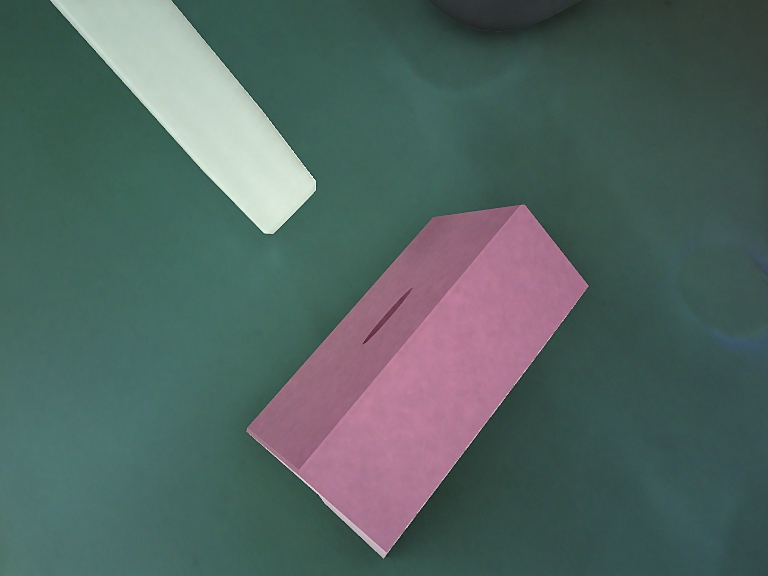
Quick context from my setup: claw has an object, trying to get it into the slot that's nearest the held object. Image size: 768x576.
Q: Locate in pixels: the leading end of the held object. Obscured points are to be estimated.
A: [294, 211]
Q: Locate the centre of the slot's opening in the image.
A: [388, 315]
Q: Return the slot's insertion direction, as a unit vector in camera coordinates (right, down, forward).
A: [0.64, 0.69, 0.33]
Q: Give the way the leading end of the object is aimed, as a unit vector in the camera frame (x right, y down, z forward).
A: [0.57, 0.68, 0.46]
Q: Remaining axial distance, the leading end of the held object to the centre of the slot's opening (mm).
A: 33 mm
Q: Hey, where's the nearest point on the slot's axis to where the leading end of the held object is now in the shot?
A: [291, 213]
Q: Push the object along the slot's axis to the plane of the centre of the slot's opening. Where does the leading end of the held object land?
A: [391, 314]
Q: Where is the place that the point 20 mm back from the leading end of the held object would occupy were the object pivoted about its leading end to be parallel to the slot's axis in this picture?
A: [229, 142]
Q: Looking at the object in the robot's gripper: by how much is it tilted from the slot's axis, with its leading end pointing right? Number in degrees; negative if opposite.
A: -2
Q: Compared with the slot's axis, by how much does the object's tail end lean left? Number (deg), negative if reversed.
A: -2
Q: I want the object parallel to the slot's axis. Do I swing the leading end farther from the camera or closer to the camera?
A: Closer
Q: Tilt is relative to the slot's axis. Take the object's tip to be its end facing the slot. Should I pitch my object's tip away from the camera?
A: No.
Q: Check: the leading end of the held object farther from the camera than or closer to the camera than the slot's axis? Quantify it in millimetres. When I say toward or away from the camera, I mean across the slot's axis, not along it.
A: 1 mm closer
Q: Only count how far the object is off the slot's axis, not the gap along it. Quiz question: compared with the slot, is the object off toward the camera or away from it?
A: Toward it
